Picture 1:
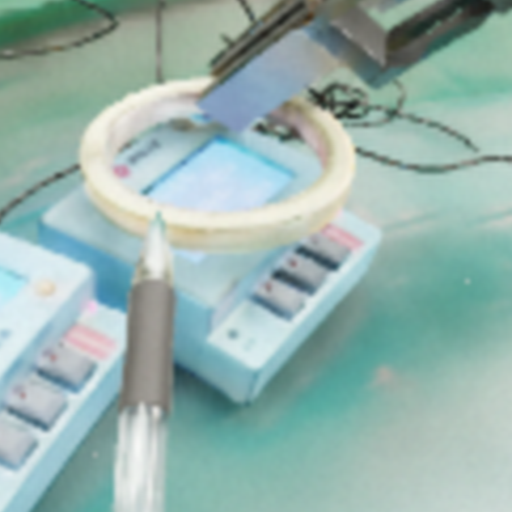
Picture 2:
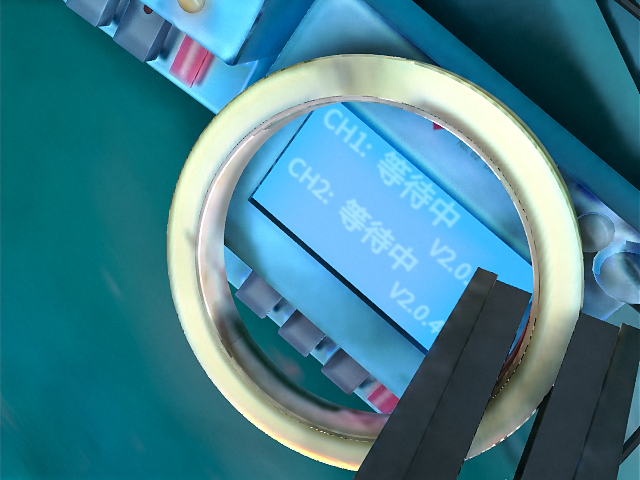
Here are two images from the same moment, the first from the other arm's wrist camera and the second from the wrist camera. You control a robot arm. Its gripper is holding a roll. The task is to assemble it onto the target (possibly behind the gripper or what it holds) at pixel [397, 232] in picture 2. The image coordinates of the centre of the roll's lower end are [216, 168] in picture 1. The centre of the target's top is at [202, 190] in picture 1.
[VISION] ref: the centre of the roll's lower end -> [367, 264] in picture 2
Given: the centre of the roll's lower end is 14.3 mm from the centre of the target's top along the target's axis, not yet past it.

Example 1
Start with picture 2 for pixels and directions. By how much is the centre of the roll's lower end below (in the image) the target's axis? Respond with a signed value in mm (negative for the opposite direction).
4
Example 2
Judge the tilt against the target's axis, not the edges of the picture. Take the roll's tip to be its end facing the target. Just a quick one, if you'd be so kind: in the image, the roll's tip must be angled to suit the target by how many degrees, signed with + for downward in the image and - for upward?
-6.8°
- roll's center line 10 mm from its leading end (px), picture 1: [216, 147]
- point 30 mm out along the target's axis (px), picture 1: [211, 130]
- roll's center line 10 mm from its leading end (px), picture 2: [354, 275]
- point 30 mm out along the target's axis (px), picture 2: [361, 277]
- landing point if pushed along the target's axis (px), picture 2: [383, 243]
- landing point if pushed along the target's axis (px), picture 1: [212, 196]
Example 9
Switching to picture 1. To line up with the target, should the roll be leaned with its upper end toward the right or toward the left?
Its upper end should be leaned toward the right.
